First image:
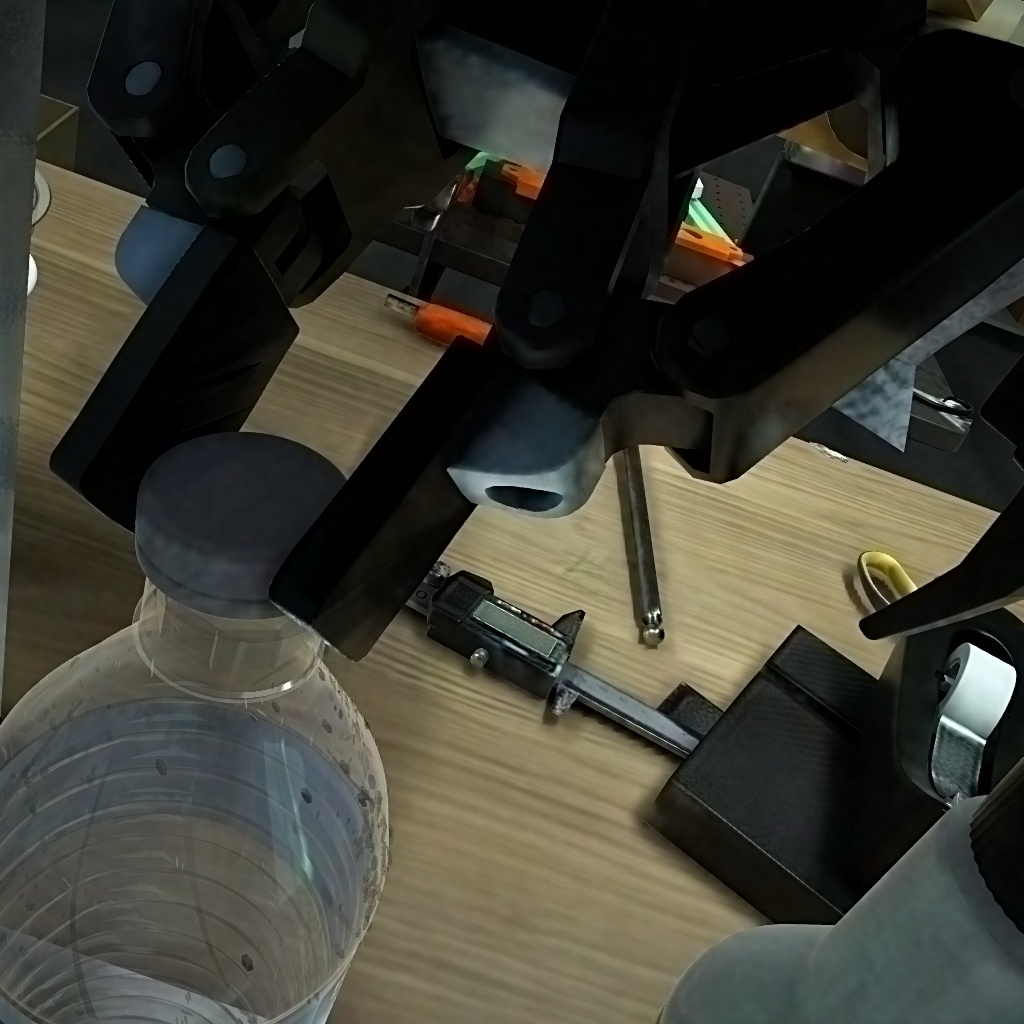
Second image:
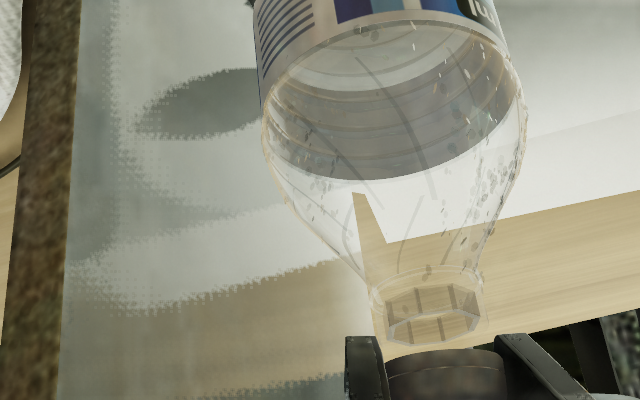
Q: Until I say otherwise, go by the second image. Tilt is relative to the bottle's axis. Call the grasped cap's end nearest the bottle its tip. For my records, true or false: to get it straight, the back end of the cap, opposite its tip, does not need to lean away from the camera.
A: True
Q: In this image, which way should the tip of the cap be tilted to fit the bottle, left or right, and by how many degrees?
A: Left, 4 degrees
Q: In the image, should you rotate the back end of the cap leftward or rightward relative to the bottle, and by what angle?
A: Rightward, 4°
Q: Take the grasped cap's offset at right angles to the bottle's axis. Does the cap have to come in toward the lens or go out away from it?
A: in
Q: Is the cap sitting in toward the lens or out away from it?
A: out
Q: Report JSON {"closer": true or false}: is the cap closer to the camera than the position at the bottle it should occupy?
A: {"closer": false}
